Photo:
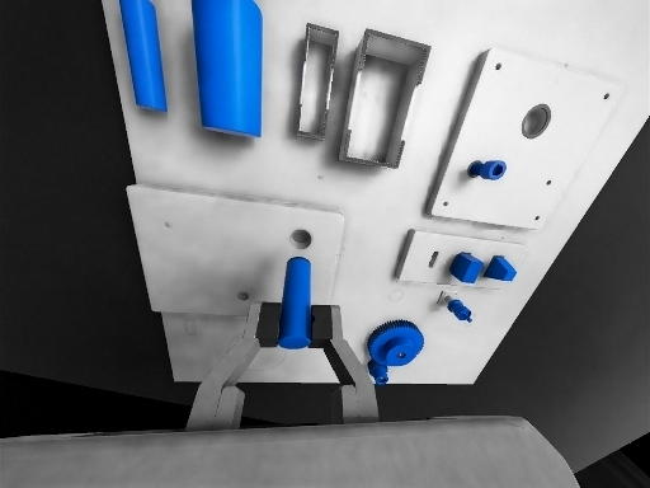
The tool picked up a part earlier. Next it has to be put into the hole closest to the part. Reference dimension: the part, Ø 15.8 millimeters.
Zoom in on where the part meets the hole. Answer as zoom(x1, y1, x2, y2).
zoom(210, 190, 380, 360)
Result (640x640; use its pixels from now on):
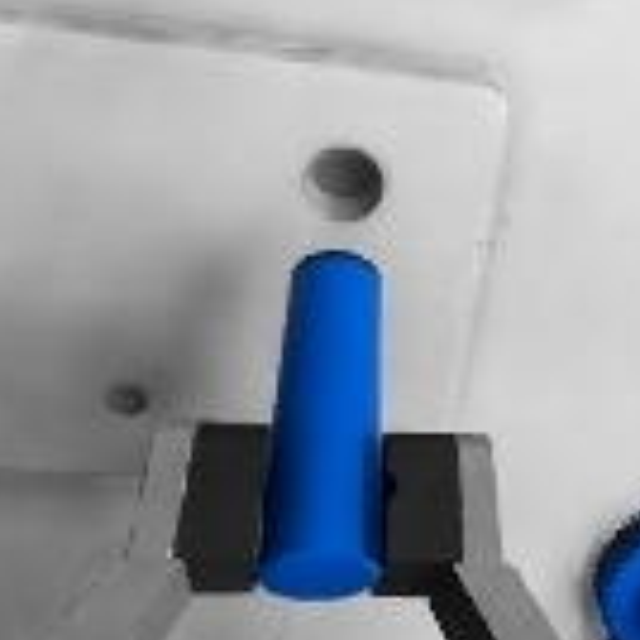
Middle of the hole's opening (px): [342, 186]
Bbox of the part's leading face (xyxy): [290, 247, 381, 307]
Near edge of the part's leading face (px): [338, 248]
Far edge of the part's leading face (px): [334, 307]
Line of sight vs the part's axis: 50 deg
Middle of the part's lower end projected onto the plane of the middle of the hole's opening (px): [340, 206]
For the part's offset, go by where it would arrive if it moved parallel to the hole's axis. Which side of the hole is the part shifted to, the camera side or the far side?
The far side, 4.8 mm.
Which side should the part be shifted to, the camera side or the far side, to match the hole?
The camera side, 4.8 mm.
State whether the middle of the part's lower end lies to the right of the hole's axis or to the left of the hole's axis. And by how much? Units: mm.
Left, 0.2 mm
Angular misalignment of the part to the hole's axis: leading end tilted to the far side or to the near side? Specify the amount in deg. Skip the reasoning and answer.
Near side, 21 deg
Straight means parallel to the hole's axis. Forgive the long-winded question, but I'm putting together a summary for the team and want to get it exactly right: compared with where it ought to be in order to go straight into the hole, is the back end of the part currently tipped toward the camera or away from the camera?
Away
